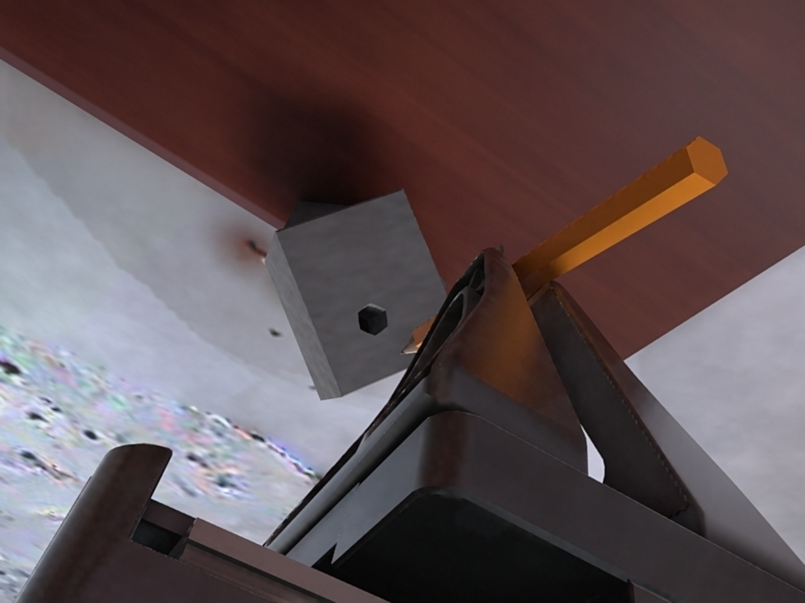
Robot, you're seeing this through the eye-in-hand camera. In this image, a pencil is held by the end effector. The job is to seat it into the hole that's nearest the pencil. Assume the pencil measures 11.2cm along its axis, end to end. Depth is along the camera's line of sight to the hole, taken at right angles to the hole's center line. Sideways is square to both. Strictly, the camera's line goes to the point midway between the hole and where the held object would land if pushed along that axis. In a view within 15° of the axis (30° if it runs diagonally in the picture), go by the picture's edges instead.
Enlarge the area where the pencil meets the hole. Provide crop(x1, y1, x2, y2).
crop(290, 280, 480, 470)
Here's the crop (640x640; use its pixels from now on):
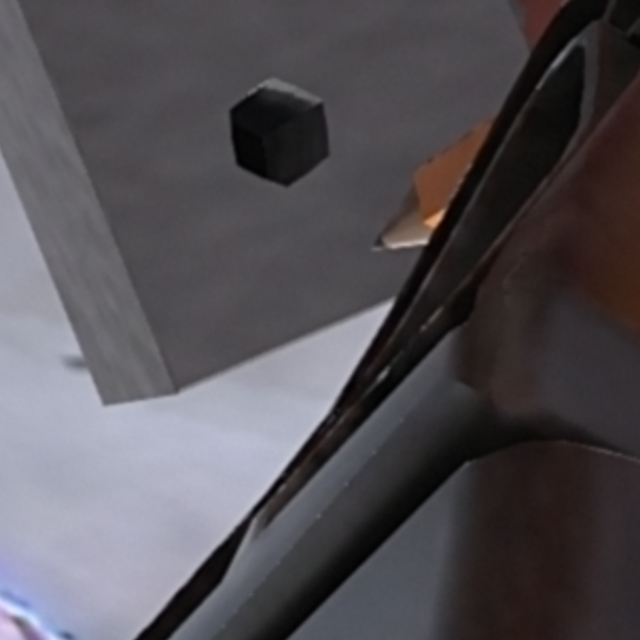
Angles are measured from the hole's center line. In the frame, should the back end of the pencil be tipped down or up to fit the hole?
down
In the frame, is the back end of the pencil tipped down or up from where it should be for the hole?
up
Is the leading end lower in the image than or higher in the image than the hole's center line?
lower
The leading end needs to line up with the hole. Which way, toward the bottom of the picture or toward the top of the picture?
up
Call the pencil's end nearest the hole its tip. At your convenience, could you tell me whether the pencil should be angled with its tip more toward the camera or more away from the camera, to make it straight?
Away
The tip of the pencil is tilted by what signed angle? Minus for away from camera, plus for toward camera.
+11°
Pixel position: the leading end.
[372, 248]
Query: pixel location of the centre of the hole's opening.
[279, 132]
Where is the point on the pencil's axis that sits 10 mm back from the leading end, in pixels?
[420, 217]
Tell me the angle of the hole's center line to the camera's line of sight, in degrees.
15°
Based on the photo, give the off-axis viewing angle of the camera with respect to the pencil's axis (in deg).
27°
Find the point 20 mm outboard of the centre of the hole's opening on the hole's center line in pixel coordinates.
[334, 99]
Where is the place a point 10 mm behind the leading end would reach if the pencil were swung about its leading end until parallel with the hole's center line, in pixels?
[405, 237]
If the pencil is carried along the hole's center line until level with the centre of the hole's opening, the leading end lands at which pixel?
[328, 263]
